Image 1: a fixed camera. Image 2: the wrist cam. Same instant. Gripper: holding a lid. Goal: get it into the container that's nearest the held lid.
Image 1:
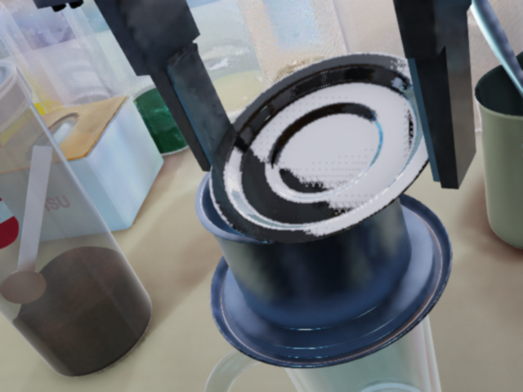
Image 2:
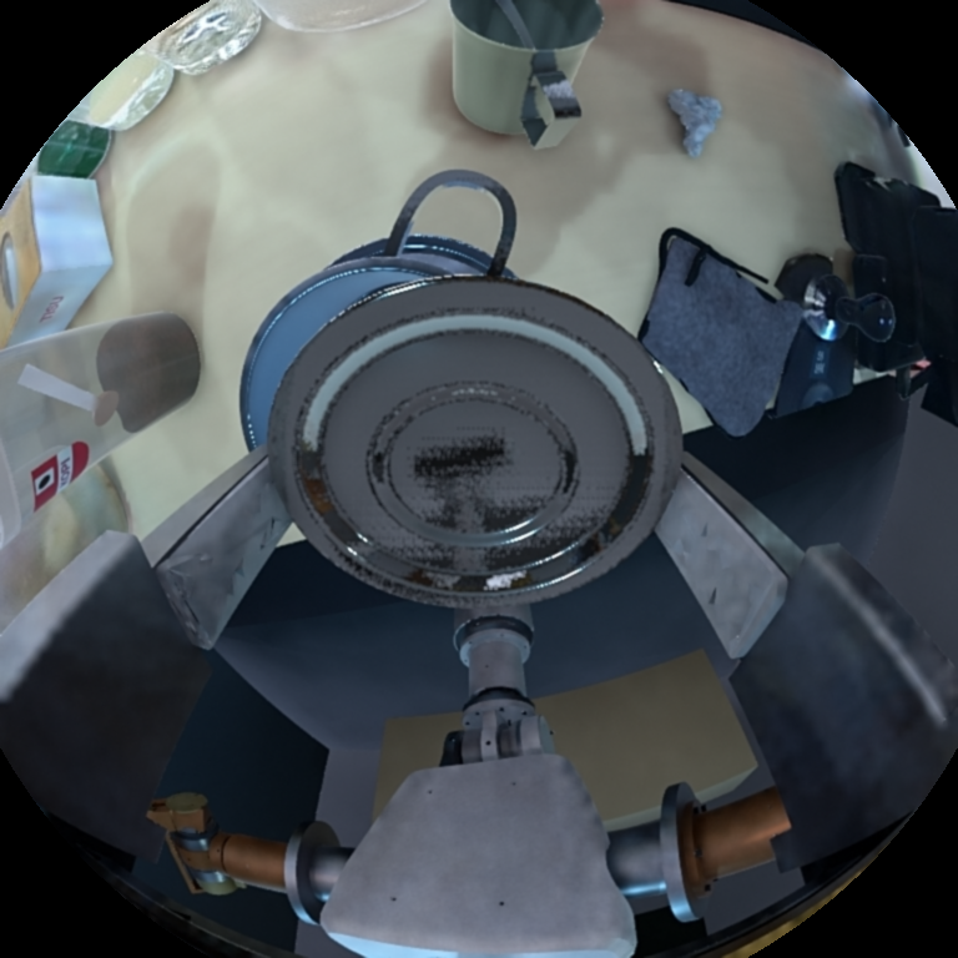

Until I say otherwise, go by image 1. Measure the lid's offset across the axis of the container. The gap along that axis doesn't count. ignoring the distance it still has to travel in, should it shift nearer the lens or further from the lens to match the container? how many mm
further from the lens, 16.6 mm
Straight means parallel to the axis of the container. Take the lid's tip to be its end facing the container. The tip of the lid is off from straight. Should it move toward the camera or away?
toward
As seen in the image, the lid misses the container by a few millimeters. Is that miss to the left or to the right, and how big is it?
To the right, 12.8 mm
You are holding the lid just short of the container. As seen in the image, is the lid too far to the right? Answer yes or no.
Yes
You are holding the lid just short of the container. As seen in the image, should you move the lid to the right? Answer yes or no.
No
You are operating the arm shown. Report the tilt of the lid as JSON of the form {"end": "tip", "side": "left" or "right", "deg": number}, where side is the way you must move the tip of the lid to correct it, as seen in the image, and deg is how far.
{"end": "tip", "side": "left", "deg": 9}
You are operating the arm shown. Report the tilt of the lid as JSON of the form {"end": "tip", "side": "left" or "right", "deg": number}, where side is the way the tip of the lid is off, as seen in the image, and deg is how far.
{"end": "tip", "side": "right", "deg": 9}
